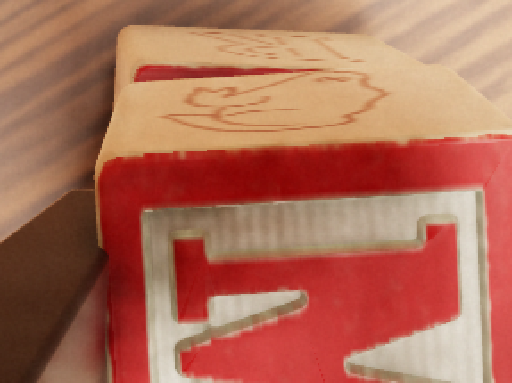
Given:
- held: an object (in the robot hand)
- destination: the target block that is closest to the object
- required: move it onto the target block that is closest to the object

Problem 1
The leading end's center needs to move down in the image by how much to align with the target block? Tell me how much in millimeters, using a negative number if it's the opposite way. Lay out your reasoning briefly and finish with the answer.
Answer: Leading end at (295, 237), target block at (284, 226)
Gap along the axis ≈ 4.6 mm
Pushed straight on, it lands at (286, 223)
Its miss has a component of 2.5 px up in the image
Scale that way ≈ 10.59 px/mm
Offset = 2.5 / 10.59 = 0.2 mm
Answer: 0.2
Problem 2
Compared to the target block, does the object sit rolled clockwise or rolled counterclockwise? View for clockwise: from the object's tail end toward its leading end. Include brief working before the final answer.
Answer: Across its leading end, its midline runs from (128, 247) to (461, 226)
Matched to the target block, that would run from (128, 229) to (460, 245)
So it's rolled about 6° counterclockwise
Answer: counterclockwise
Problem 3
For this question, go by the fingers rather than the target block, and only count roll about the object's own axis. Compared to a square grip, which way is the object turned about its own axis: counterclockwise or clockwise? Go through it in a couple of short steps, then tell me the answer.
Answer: Across its leading end, its midline runs from (128, 247) to (461, 226)
Square in the fingers, that would run from (127, 232) to (461, 242)
So it's rolled about 5° counterclockwise
Answer: counterclockwise
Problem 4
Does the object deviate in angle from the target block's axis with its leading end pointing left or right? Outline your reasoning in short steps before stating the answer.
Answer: Leading end at (295, 237)
20 mm back along its center line: (313, 311)
If it were straight, that would be at (340, 308)
The difference has a component of 26.0 px left
At about 13.11 px/mm, that's 26.0 / 13.11 = 2.0 mm
Its tail end leans asin(2.0 / 20) = 6° that way, so its leading end points right
Answer: right
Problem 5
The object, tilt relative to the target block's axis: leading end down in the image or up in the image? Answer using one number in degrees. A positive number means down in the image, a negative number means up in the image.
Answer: 0
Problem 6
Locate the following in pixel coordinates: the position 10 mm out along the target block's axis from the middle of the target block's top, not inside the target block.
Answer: (303, 256)
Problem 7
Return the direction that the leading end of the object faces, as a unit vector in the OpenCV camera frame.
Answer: [-0.03, -0.07, 1.00]
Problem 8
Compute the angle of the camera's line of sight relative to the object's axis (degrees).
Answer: 16
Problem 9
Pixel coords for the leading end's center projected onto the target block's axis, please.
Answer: (292, 239)
